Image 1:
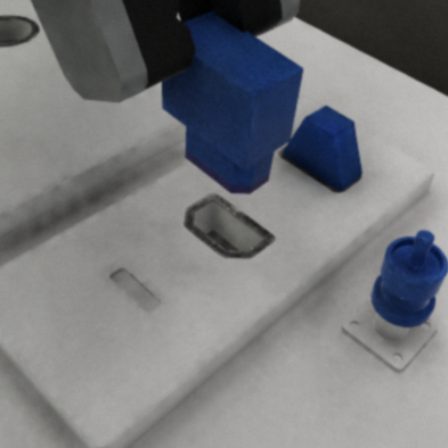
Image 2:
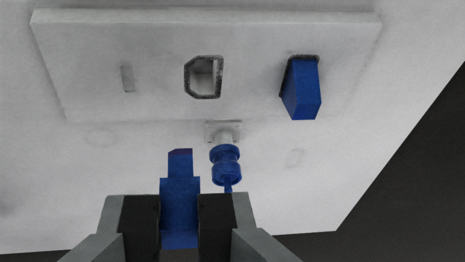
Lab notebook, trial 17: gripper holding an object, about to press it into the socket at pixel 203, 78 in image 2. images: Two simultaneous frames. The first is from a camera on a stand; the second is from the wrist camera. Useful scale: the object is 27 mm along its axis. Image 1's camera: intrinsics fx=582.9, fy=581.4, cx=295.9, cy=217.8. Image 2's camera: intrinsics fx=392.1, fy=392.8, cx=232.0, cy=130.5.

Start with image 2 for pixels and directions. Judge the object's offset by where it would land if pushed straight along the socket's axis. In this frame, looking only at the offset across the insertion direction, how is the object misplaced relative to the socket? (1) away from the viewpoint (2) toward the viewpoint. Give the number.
1
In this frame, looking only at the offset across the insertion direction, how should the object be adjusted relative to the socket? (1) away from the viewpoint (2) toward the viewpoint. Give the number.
2
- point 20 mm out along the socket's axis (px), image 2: (206, 120)
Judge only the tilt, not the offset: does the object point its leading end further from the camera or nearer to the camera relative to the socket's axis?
nearer
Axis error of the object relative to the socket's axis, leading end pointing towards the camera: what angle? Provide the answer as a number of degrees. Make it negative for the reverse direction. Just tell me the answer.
5
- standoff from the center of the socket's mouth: 30.8 mm
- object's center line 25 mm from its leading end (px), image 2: (182, 232)
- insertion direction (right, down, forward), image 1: [-0.11, 0.70, 0.71]
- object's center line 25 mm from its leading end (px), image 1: (232, 59)
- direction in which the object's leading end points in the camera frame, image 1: [-0.17, 0.64, 0.75]
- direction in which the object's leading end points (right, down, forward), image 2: [-0.09, -0.85, 0.52]
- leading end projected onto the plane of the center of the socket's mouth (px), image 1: (219, 265)
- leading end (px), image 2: (181, 160)
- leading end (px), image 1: (222, 166)
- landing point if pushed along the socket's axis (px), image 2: (178, 93)
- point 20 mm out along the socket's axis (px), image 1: (226, 167)
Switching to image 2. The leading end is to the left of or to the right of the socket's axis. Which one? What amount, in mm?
left, 9.7 mm
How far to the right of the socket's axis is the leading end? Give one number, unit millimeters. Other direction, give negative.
-9.7
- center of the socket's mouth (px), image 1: (224, 227)
